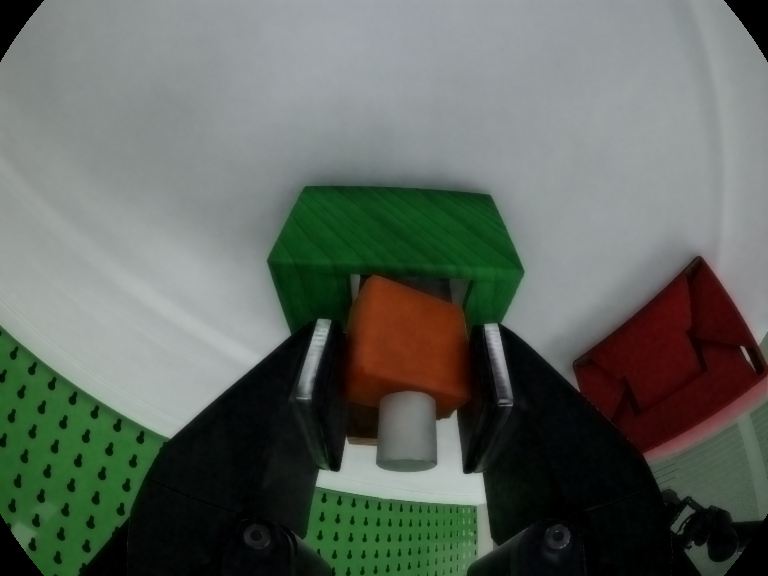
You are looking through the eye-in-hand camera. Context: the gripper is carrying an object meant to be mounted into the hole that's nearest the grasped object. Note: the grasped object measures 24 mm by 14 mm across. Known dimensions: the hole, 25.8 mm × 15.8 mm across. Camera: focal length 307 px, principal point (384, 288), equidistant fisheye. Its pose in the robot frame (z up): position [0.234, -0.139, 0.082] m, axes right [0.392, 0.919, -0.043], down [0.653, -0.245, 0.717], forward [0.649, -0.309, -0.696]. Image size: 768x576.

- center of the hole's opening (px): (407, 304)
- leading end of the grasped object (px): (407, 306)
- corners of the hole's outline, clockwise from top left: (348, 275), (471, 281), (457, 327), (352, 323)
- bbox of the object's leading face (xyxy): [350, 268, 464, 335]
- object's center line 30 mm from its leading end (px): (407, 433)
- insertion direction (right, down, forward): [0.04, -0.72, 0.70]
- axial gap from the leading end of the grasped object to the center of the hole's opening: 0.6 mm
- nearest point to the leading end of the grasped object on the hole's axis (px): (407, 306)
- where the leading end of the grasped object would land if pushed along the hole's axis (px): (407, 304)
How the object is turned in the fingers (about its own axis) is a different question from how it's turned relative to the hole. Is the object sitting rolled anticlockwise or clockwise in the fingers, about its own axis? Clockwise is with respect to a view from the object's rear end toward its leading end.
clockwise
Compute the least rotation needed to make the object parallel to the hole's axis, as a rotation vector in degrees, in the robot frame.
[1, 2, 0]
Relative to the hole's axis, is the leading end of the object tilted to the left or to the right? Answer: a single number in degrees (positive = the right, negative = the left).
0
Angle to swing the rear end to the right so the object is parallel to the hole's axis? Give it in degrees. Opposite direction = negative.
0
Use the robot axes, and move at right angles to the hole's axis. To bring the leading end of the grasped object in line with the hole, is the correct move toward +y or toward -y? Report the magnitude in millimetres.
0.0 mm
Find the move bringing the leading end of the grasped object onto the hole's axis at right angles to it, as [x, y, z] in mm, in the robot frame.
[0.1, 0.0, 0.0]
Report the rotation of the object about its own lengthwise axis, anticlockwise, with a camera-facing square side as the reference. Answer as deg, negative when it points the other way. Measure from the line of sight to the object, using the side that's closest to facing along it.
-28
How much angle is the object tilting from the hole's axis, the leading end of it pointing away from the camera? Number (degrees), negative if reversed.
3
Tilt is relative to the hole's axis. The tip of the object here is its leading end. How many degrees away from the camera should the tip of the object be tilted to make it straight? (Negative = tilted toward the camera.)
-3°
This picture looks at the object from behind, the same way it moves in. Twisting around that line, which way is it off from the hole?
Clockwise.
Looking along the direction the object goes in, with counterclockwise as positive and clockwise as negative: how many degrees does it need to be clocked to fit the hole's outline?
24°
